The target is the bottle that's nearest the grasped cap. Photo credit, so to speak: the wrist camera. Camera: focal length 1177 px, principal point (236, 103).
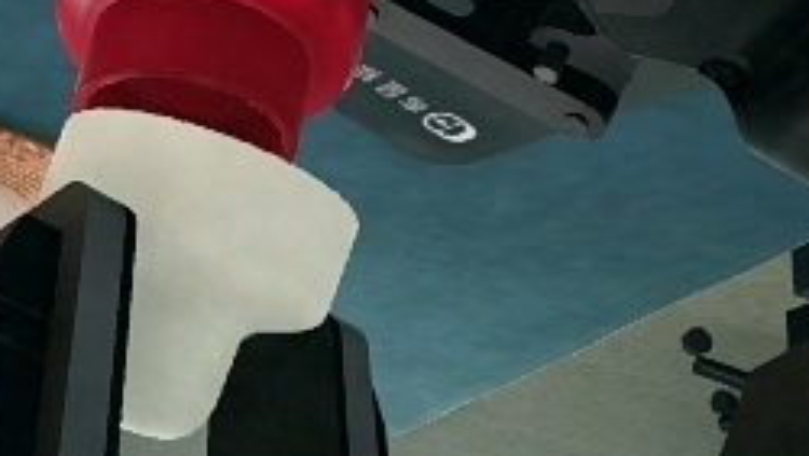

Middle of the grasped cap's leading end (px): (211, 177)
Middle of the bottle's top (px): (184, 133)
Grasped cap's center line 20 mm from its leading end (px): (156, 328)
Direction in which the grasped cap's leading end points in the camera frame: [0.33, -0.89, 0.32]
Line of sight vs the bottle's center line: 61.9°
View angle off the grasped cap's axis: 74.9°
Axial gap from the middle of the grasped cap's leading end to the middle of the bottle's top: 6.2 mm
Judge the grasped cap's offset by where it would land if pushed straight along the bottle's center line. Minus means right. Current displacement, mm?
-4.6 mm
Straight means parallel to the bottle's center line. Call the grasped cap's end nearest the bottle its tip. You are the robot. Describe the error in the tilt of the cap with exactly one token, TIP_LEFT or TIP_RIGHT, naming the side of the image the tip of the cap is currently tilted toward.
TIP_RIGHT
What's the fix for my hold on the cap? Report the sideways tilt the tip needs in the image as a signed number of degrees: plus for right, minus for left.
-7.8°
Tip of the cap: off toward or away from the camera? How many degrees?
Toward, 11.2°
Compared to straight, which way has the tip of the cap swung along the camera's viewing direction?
Toward the camera
